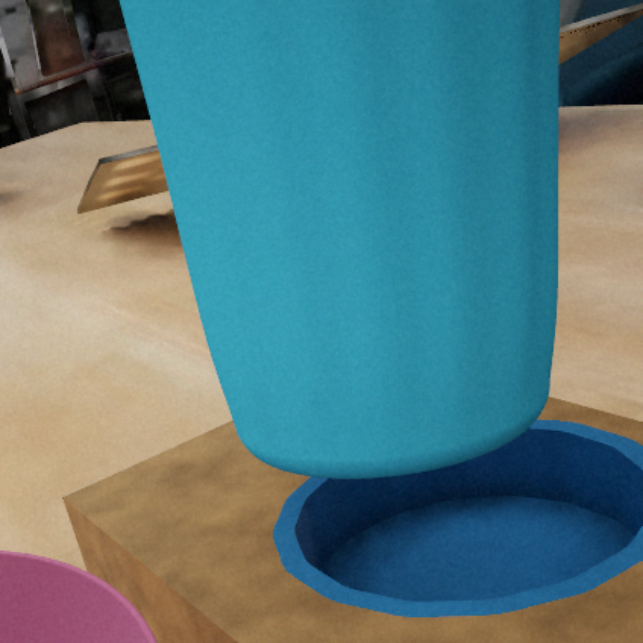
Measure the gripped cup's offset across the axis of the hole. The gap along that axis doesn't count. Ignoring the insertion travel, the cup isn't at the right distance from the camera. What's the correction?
Bring it closer to the camera.
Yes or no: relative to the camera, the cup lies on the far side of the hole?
Yes
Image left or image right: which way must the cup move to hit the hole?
Image right
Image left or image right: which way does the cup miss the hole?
Image left
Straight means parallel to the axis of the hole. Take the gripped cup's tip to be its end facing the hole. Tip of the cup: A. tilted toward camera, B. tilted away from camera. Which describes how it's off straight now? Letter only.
A
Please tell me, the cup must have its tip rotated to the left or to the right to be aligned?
To the right.
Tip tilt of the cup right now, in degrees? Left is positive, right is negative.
+2°
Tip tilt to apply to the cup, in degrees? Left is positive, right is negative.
-2°
